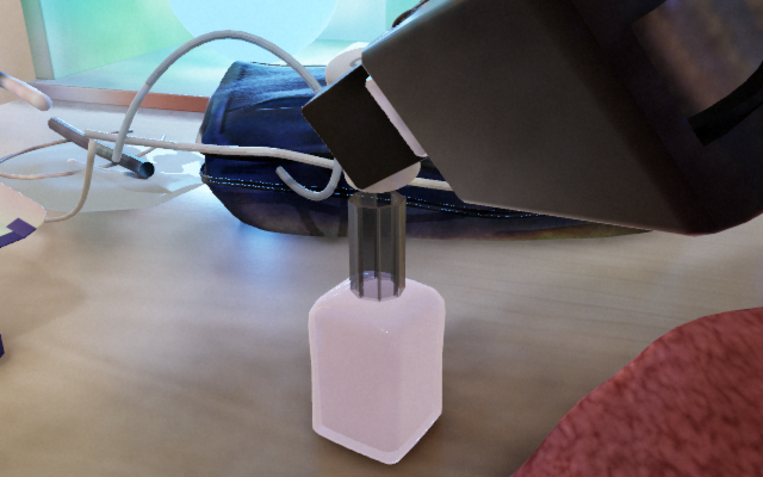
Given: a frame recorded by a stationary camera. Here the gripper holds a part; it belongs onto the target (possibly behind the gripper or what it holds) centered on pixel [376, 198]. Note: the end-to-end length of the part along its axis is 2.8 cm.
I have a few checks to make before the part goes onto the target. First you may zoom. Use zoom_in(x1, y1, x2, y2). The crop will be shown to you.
zoom_in(320, 110, 450, 240)
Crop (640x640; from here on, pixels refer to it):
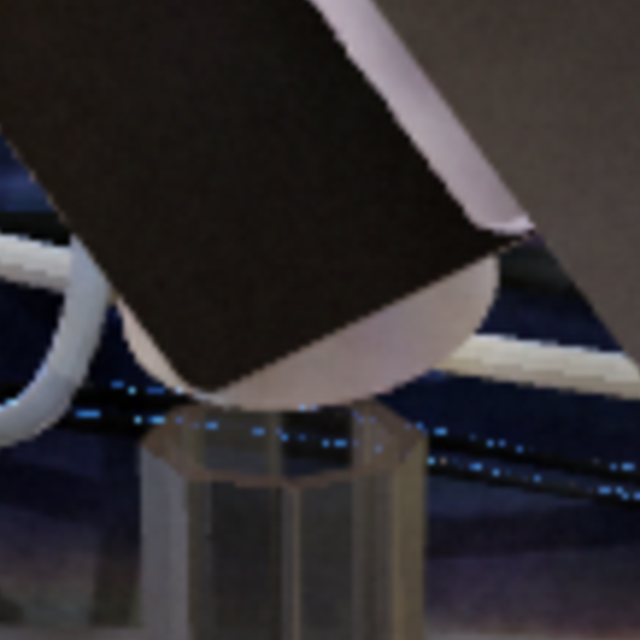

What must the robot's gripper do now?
Swing the part's top 8 degrees right and 15 degrees to the far side, pivoting on its bottom. Move the part 1.3 mm left and 2.2 mm to the near side. Then slide it straight on.

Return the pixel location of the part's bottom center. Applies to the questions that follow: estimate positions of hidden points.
[311, 301]

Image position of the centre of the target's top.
[282, 437]

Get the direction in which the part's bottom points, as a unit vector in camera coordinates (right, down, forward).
[0.14, 0.77, 0.63]

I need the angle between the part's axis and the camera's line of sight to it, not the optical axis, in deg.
56

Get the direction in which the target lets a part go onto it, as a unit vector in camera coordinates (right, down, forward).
[0.00, 0.91, 0.41]

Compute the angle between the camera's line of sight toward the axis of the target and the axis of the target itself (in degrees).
69

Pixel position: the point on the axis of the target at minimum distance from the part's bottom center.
[282, 316]

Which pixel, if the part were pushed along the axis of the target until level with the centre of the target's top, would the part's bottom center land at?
[311, 421]
